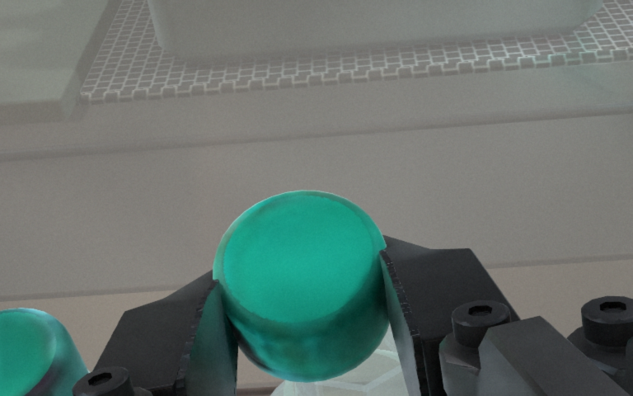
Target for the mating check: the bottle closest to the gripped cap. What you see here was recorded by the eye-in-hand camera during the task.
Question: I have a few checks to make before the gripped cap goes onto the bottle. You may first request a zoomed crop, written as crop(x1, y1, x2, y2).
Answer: crop(150, 66, 480, 396)
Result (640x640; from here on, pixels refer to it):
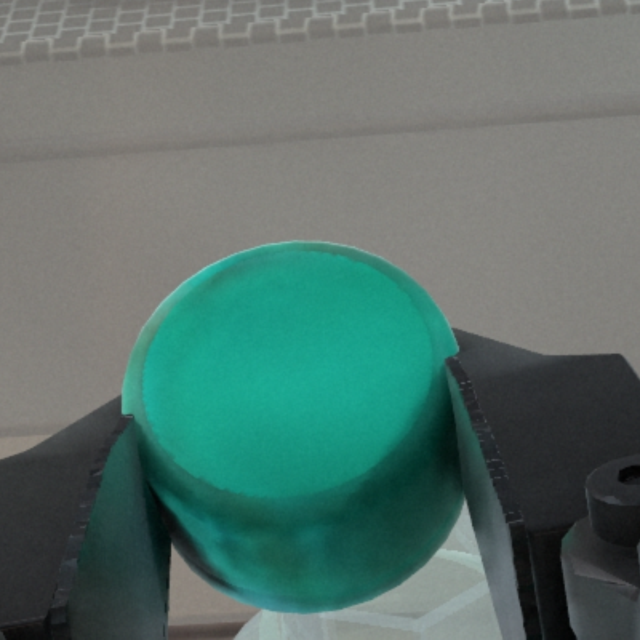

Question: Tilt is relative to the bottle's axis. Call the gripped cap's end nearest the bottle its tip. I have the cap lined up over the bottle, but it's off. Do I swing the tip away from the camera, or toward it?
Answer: Toward the camera.

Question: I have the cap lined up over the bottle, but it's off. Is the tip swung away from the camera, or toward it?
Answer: Away from the camera.

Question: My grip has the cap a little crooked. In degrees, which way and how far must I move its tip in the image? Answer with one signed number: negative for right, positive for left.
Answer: 3°

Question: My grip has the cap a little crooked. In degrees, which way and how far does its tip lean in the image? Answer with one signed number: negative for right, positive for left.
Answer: -3°

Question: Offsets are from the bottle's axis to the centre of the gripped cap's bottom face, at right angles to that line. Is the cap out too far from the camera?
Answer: Yes

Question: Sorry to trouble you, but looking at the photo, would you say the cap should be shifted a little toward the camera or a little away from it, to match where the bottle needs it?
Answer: toward
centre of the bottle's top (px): (395, 527)
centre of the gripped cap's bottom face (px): (312, 466)
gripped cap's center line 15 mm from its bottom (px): (290, 383)
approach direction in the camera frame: [0.09, 0.76, 0.64]
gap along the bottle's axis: 10.0 mm
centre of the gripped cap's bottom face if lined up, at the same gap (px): (388, 461)
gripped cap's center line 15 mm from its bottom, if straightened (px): (296, 355)
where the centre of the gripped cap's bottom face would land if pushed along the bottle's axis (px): (321, 531)
